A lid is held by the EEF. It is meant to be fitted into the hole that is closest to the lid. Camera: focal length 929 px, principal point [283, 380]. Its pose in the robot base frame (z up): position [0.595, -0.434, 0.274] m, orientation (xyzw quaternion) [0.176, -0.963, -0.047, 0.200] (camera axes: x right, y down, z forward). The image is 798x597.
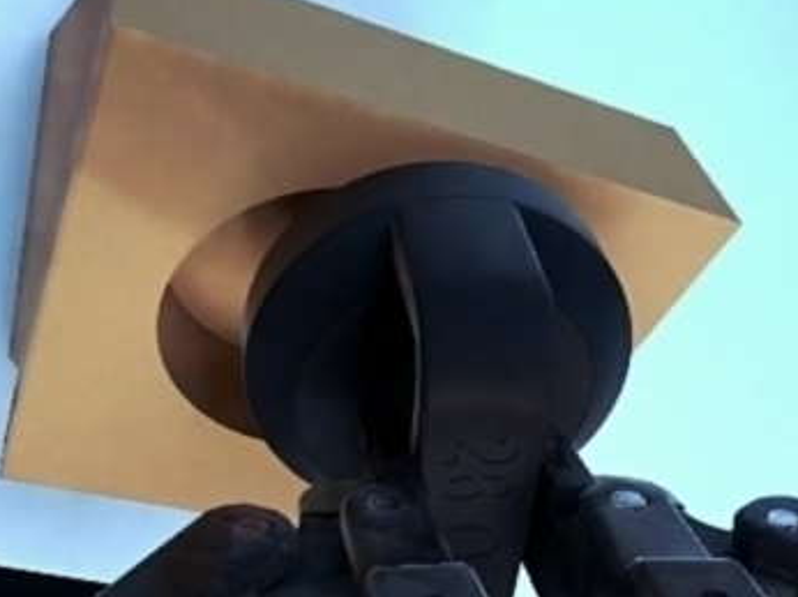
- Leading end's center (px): [425, 331]
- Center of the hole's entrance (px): [328, 333]
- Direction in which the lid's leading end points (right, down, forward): [-0.02, -0.60, 0.80]
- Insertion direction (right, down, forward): [-0.07, -0.70, 0.71]
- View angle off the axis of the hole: 42.4 degrees
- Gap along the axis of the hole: 1.2 cm
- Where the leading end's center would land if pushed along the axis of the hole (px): [415, 293]
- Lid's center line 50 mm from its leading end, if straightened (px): [477, 528]
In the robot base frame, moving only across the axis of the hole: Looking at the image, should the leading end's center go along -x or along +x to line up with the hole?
+x
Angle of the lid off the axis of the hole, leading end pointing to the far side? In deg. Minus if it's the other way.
8.3
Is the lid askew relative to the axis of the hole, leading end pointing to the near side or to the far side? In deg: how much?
Far side, 8.3 degrees
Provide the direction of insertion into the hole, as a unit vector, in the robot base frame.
[0.00, -0.62, -0.79]
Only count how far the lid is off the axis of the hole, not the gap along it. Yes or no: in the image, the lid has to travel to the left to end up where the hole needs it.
Yes
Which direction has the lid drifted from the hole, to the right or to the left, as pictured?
It has drifted to the right.
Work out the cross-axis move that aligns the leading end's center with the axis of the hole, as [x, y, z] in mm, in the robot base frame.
[10.6, 14.5, -11.4]
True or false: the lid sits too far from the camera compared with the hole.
False
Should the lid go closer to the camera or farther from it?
Farther
